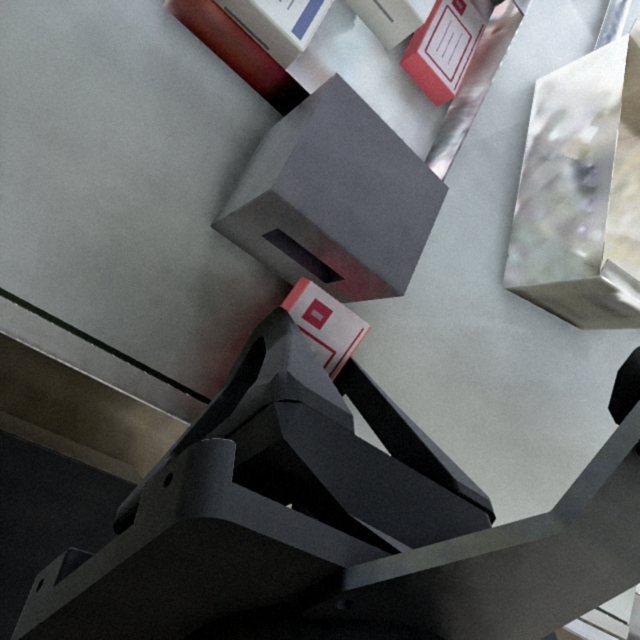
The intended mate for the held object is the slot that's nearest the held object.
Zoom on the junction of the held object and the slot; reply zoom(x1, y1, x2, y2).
zoom(210, 180, 450, 420)
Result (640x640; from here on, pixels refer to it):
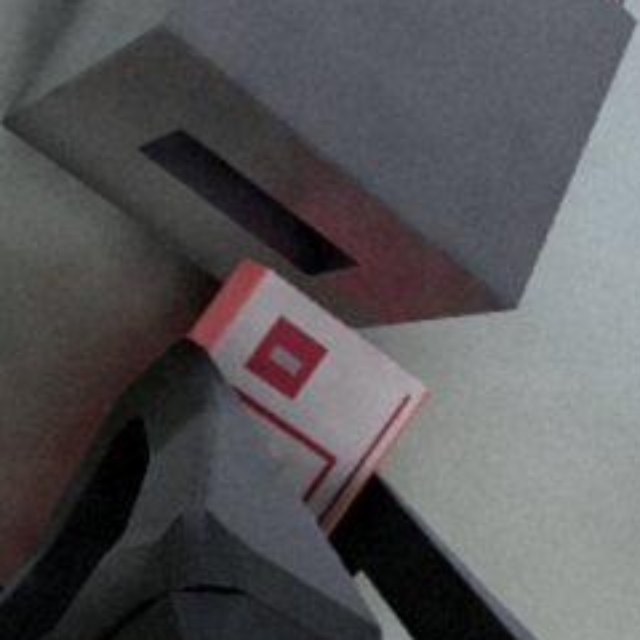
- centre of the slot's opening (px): (249, 207)
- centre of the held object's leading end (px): (338, 323)
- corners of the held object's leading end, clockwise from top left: (244, 256), (266, 266), (432, 390), (402, 373)
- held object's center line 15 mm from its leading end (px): (275, 410)
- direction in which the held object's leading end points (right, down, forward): [0.58, -0.81, 0.00]
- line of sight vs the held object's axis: 87°
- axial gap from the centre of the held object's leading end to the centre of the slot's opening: 5 mm
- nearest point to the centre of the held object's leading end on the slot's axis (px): (233, 240)
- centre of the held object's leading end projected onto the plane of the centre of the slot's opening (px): (353, 291)
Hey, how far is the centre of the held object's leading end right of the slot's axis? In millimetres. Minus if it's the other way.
+18
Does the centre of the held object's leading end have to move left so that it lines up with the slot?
yes
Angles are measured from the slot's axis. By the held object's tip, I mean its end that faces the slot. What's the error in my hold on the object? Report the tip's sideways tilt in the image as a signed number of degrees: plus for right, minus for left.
10°
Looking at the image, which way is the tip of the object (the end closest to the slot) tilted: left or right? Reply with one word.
right
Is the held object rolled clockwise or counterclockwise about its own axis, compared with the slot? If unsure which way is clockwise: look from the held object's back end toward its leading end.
counterclockwise
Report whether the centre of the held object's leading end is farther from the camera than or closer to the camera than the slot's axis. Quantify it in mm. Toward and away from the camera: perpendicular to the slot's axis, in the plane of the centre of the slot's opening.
farther, 11 mm
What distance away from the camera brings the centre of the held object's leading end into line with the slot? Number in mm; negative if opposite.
-11
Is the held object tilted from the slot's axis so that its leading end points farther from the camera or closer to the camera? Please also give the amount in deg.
closer, 18°
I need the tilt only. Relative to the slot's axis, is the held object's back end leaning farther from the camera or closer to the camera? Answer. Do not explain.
farther
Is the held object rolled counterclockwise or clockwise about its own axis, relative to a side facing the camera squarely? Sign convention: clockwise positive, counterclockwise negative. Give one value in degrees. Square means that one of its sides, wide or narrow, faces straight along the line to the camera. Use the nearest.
+20
